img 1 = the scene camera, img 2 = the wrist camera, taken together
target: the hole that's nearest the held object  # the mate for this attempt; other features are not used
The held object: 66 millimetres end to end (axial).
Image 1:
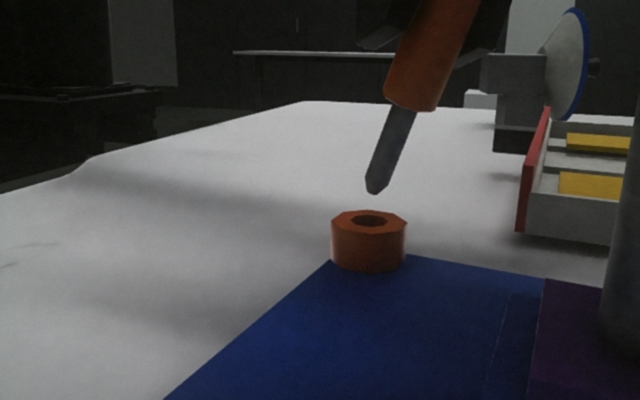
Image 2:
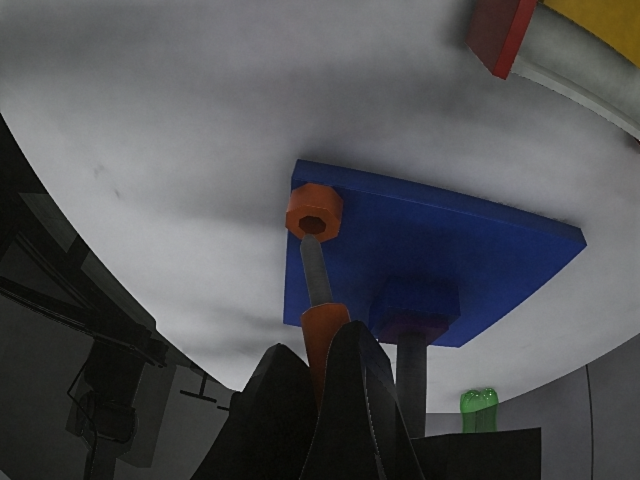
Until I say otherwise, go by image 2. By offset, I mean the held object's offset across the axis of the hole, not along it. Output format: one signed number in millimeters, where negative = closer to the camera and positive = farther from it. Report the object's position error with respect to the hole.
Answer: -2.8

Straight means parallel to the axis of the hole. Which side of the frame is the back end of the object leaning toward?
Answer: Right

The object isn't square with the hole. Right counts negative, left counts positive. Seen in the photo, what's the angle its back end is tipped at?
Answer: -19°

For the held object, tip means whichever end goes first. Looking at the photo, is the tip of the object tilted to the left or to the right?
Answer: To the left.

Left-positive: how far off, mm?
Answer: 0.7 mm

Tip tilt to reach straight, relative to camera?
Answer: 3° away from the camera.
